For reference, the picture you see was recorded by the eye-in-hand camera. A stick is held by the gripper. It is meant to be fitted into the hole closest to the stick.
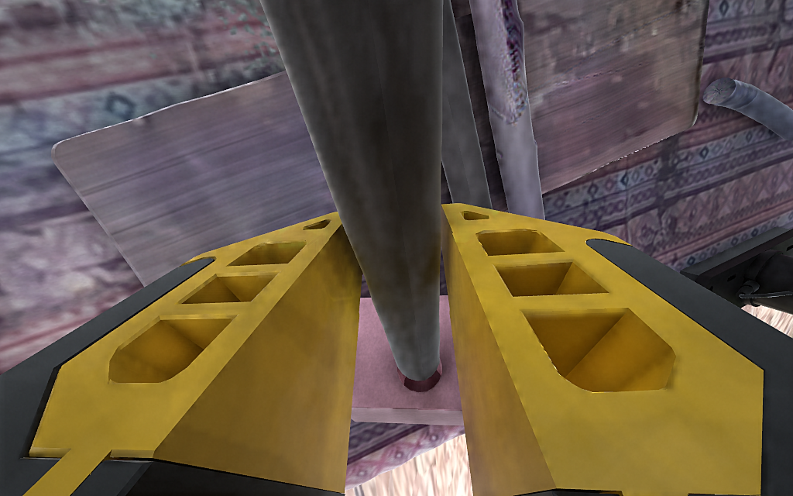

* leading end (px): [417, 357]
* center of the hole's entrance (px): [419, 367]
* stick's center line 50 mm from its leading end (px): [409, 313]
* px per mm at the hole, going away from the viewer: 2.0
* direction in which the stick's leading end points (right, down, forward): [0.12, 0.63, 0.77]
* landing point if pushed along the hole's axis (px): [419, 364]
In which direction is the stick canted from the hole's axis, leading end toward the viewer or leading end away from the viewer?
away
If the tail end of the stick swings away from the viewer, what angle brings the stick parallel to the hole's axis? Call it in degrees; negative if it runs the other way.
+3
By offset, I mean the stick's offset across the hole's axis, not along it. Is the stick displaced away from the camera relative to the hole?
Yes
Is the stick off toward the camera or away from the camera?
away from the camera
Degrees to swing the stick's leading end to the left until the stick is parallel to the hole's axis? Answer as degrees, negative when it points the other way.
-1
